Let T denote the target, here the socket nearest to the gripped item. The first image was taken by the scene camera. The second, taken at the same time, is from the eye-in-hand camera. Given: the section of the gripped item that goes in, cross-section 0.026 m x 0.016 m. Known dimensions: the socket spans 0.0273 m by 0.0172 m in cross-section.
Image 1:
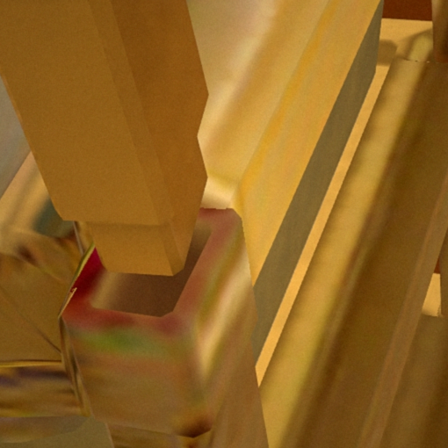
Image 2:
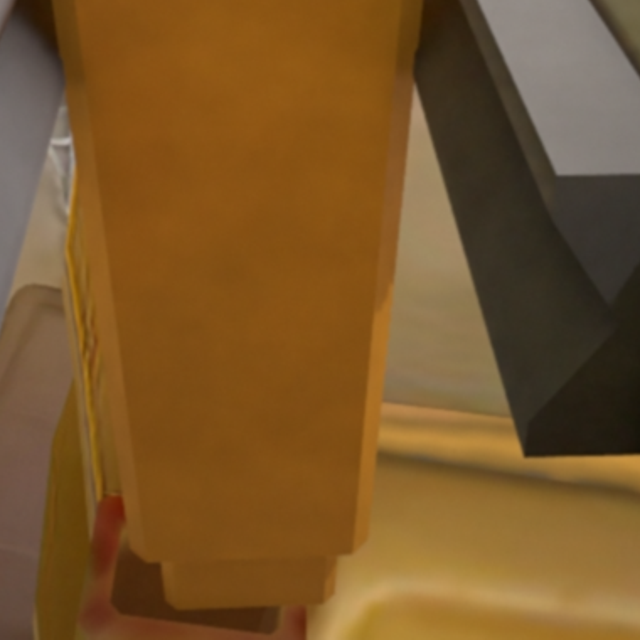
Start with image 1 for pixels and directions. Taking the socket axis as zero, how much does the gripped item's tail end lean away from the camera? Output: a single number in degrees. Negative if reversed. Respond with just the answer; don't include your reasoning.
-9

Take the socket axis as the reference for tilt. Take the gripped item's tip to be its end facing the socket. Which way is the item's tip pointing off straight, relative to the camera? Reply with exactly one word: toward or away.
away

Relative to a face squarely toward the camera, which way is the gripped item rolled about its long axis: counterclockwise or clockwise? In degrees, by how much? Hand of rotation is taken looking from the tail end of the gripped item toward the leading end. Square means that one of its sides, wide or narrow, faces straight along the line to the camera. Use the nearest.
clockwise, 27°

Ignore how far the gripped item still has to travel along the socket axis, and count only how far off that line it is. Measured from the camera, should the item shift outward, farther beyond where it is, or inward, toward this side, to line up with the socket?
Inward

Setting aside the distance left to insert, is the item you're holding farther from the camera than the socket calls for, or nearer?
Farther

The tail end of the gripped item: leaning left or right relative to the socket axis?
left

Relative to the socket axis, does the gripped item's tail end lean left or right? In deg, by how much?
left, 4°

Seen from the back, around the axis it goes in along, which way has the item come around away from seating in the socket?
Counterclockwise

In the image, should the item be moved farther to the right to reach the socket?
No

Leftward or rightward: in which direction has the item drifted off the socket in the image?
Rightward
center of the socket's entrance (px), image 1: (152, 263)
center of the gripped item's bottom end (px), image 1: (155, 219)
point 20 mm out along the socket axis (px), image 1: (133, 182)
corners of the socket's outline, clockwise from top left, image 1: (136, 212), (217, 222), (169, 319), (83, 307)
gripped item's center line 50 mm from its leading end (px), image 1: (93, 23)
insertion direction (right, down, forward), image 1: [0.14, 0.73, 0.67]
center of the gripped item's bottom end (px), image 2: (248, 558)
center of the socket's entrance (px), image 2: (200, 574)
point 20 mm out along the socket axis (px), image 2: (218, 505)
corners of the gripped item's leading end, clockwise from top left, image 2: (166, 516), (327, 510), (335, 603), (165, 610)
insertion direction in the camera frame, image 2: [-0.16, 0.73, 0.66]
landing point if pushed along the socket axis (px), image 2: (243, 575)
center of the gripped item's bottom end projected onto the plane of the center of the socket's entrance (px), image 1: (160, 239)

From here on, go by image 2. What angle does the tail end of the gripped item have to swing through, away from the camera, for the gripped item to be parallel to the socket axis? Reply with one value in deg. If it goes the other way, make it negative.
+3
